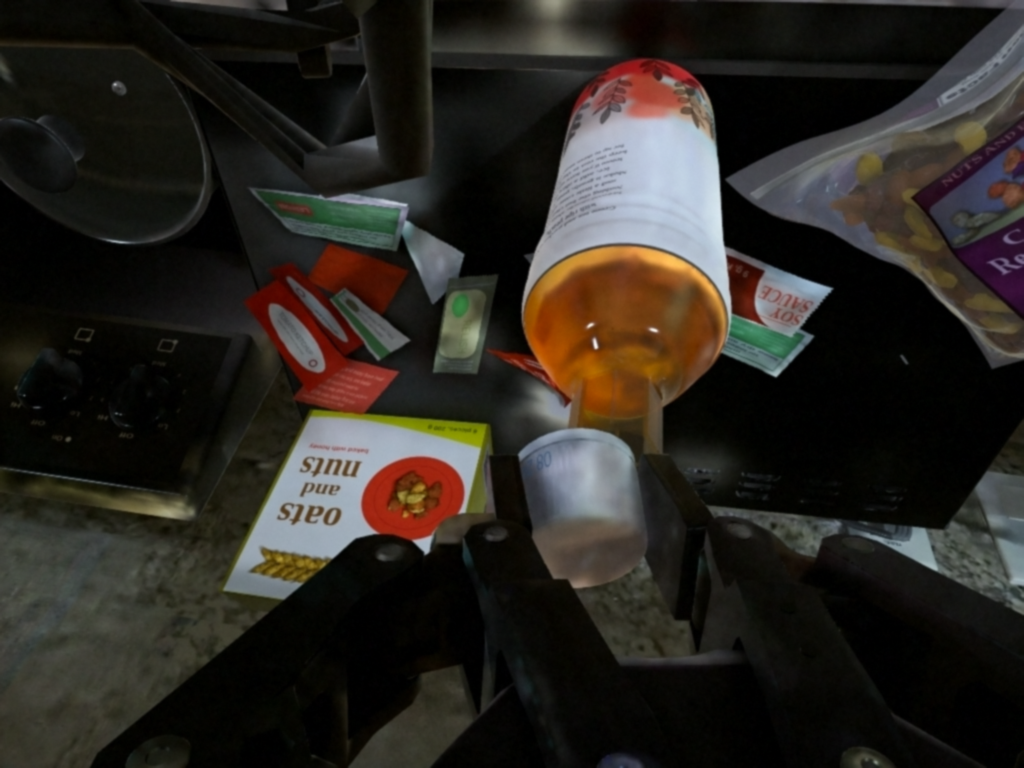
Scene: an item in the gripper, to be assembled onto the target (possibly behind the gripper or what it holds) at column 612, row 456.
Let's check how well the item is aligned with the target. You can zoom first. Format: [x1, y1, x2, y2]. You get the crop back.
[390, 310, 710, 630]
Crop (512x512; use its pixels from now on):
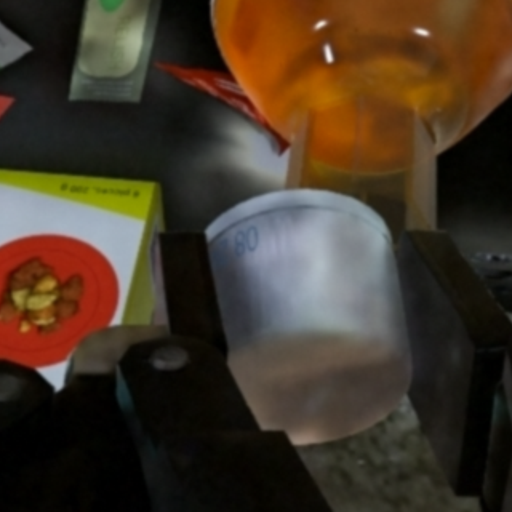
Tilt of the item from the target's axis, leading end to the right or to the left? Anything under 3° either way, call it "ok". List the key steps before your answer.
Leading end at [293, 257]
20 mm back along its center line: [305, 365]
If it were straight, that would be at [282, 366]
The difference has a component of 23.4 px to the right
At about 7.07 px/mm, that's 23.4 / 7.07 = 3.3 mm
Its tail end leans asin(3.3 / 20) = 9° that way, so its leading end points to the left
So: left
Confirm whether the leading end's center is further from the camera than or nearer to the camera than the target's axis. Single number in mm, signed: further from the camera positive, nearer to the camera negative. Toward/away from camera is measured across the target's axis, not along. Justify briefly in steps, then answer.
Leading end at [293, 257], target at [356, 234]
Gap along the axis ≈ 12.0 mm
Pushed straight on, it lands at [298, 199]
Its miss has a component of 30.1 px nearer to the camera
Scale that way ≈ 4.01 px/mm
Offset = 30.1 / 4.01 = 7.5 mm
So: -7.5
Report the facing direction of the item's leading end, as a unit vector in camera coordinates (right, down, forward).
[-0.03, -0.68, 0.74]
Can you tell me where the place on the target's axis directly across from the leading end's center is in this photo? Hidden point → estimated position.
[353, 292]
